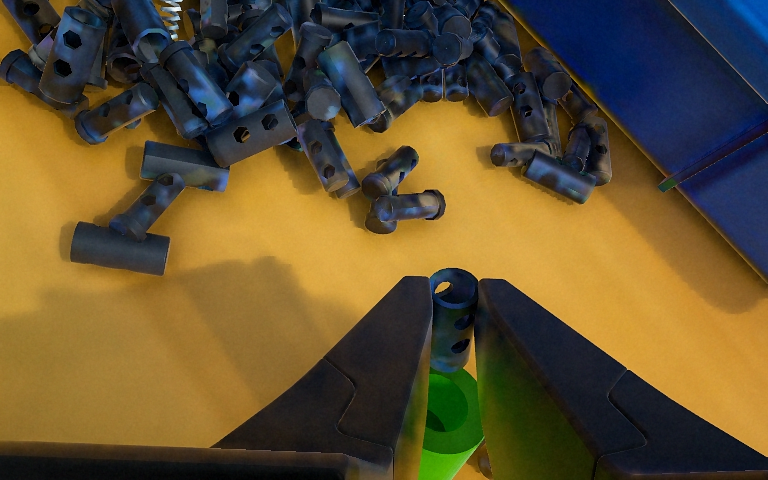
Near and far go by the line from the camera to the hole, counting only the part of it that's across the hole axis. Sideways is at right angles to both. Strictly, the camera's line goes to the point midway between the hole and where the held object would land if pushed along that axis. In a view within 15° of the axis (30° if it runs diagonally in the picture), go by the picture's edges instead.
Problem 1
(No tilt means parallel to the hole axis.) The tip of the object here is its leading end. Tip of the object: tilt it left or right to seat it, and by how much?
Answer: Left by 13°

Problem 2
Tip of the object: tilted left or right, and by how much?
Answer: Right by 13°

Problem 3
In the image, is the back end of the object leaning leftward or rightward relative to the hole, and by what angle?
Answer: Leftward, 13°

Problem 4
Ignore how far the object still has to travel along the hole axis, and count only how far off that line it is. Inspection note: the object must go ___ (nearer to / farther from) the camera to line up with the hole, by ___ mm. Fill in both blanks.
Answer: Nearer to, 8.0 mm

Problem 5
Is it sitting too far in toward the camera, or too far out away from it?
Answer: Too far out away from it

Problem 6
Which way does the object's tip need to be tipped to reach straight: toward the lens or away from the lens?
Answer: Toward the lens, by 8°.

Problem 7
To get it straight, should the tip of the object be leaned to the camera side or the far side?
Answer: Lean it 8° to the camera side.
